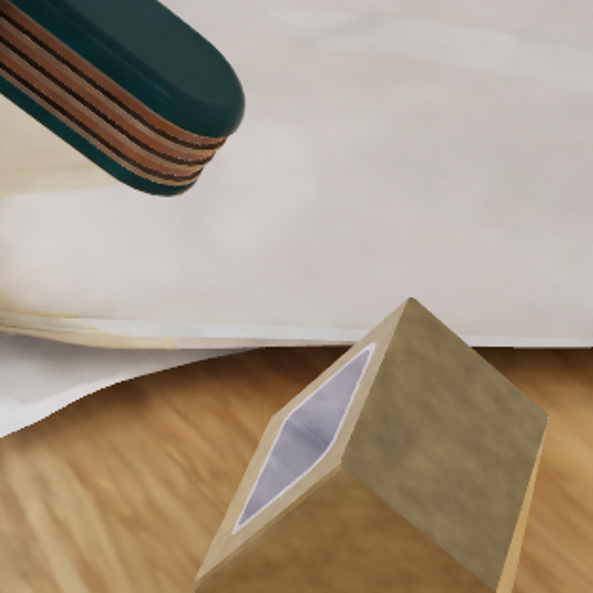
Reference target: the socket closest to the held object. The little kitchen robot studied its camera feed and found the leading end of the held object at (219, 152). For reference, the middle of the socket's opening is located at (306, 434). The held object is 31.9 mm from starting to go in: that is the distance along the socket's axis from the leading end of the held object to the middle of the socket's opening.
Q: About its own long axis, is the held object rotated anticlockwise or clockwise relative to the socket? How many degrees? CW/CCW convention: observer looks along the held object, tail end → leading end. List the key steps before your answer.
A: Across its leading end, its midline runs from (189, 190) to (250, 112)
Matched to the socket, that would run from (191, 187) to (249, 115)
So it's rolled about 5° anticlockwise
Final answer: Anticlockwise, 5 degrees
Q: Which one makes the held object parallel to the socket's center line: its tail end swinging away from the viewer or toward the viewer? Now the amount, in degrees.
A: Toward, 3 degrees
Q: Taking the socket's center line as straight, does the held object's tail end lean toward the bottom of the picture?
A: Yes
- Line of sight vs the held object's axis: 87 degrees
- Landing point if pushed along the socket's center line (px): (402, 310)
